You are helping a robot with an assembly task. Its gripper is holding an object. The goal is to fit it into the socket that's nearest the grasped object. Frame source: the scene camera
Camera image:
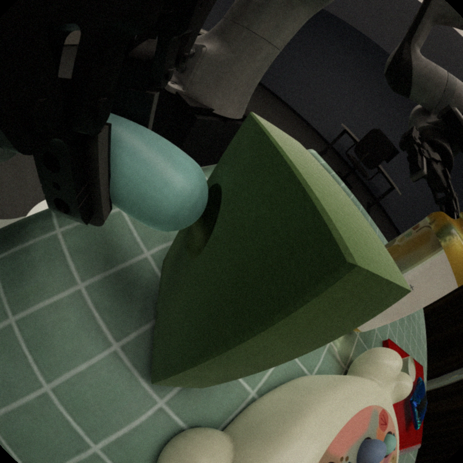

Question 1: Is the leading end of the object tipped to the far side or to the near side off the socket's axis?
Far side

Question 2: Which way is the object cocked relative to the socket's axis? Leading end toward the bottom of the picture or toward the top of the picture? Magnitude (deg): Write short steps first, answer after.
Leading end at [200, 213]
30 mm back along its center line: [138, 170]
If it were straight, that would be at [130, 186]
The difference has a component of 17.6 px toward the top of the picture
At about 2.65 px/mm, that's 17.6 / 2.65 = 6.6 mm
Its tail end leans asin(6.6 / 30) = 13° that way, so its leading end points toward the bottom of the picture
Final answer: 13 deg down
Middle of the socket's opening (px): [202, 220]
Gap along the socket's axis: 0.9 mm
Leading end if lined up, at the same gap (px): [200, 219]
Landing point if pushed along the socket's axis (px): [202, 214]
